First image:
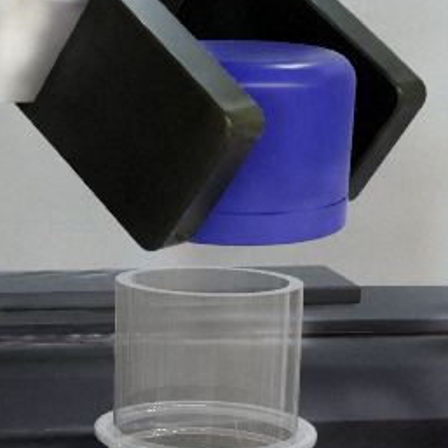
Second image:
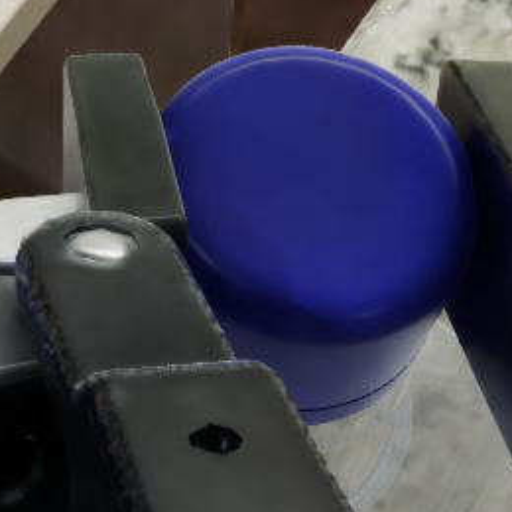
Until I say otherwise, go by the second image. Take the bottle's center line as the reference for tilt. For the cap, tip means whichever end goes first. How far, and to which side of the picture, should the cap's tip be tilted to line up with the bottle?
4° to the right

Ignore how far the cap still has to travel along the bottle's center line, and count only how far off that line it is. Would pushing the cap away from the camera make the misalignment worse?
Yes

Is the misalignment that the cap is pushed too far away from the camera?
Yes

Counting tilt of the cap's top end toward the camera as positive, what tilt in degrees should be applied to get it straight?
5°

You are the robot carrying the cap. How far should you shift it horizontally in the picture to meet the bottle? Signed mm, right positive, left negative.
+2.3 mm

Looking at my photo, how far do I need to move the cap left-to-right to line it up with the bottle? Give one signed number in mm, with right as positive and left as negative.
+2.3 mm
